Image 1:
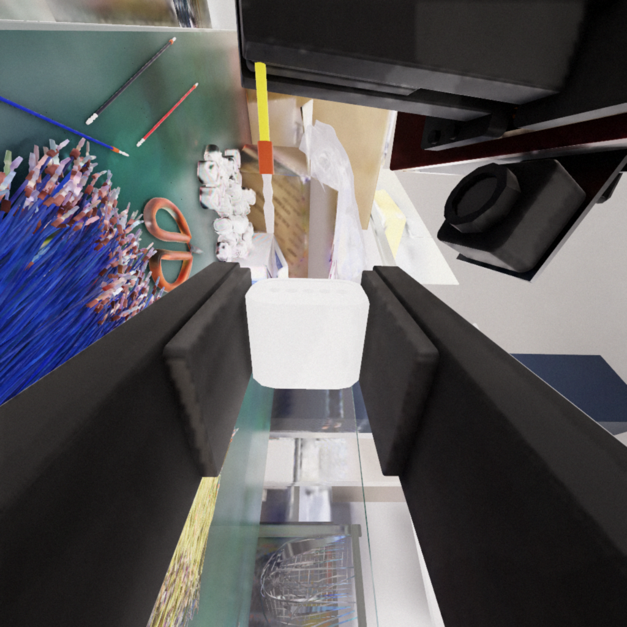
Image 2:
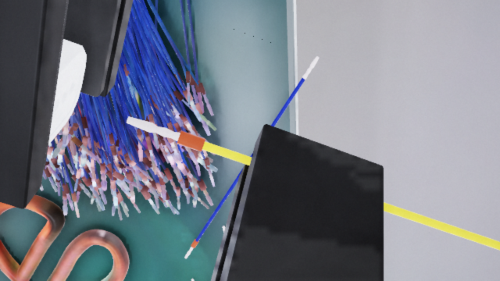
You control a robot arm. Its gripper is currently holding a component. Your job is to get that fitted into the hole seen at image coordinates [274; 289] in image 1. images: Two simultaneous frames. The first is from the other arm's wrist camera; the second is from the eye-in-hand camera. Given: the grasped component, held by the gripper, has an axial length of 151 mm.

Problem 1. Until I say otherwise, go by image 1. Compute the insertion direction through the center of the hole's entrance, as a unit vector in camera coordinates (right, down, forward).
[-0.03, 0.90, 0.44]

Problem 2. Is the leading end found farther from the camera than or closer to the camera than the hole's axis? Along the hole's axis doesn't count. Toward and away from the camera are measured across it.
Farther

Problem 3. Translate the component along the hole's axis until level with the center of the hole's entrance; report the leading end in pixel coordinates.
[272, 283]

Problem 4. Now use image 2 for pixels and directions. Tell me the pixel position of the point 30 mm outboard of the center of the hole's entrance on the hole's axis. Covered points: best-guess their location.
[206, 134]

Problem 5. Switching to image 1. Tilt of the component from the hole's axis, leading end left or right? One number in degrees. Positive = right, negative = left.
0.8

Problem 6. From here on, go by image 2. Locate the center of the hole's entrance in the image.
[73, 87]

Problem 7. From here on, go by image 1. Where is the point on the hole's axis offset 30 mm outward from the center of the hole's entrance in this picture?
[268, 139]

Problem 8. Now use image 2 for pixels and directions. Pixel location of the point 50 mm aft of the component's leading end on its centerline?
[336, 190]

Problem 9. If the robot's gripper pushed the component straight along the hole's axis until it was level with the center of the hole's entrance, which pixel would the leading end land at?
[72, 100]

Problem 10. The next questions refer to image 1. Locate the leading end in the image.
[270, 232]

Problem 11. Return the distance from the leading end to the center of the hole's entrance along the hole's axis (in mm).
12.6 mm

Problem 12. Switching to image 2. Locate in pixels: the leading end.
[127, 119]
